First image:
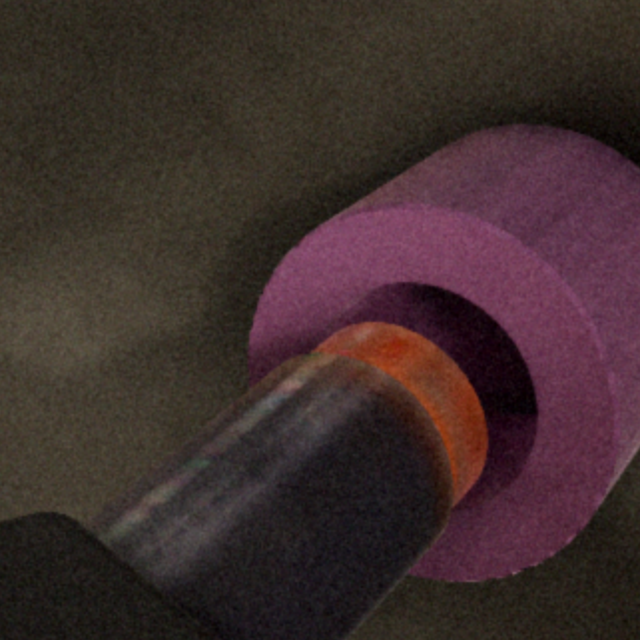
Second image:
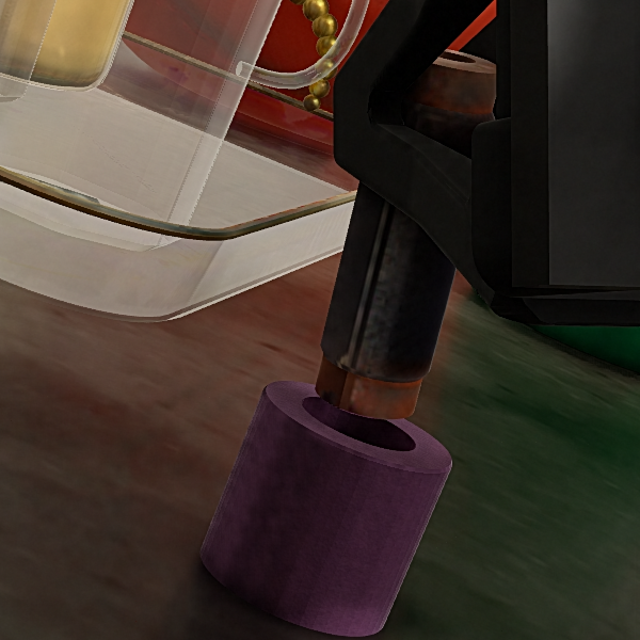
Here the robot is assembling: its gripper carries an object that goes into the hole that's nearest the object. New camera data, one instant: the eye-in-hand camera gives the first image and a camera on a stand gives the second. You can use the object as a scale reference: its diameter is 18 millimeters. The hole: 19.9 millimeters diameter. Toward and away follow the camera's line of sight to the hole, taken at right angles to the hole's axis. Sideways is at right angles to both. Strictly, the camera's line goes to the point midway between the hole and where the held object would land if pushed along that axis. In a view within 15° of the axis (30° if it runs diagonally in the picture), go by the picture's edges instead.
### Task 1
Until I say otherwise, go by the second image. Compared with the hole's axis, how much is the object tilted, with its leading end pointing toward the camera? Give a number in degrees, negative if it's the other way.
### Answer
-5

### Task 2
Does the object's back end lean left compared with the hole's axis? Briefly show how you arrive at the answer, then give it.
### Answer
Leading end at (363, 401)
50 mm back along its center line: (438, 104)
If it were straight, that would be at (481, 113)
The difference has a component of 43.6 px left
At about 6.51 px/mm, that's 43.6 / 6.51 = 6.7 mm
Its back end leans asin(6.7 / 50) = 8° that way, so its leading end points right
Answer: Yes

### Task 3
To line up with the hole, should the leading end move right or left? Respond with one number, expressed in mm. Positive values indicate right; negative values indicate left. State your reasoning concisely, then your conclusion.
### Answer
Leading end at (363, 401), hole at (358, 423)
Gap along the axis ≈ 3.7 mm
Pushed straight in, it lands at (355, 421)
Its miss has a component of 3.5 px left
Scale that way ≈ 6.18 px/mm
Offset = 3.5 / 6.18 = 0.6 mm
Answer: 0.6
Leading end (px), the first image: (398, 412)
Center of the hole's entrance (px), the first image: (421, 398)
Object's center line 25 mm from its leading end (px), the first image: (227, 574)
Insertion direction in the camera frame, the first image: [0.45, -0.21, 0.87]
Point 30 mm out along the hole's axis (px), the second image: (427, 254)
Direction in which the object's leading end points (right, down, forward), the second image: [-0.18, 0.93, 0.32]
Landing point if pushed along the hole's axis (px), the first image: (415, 397)
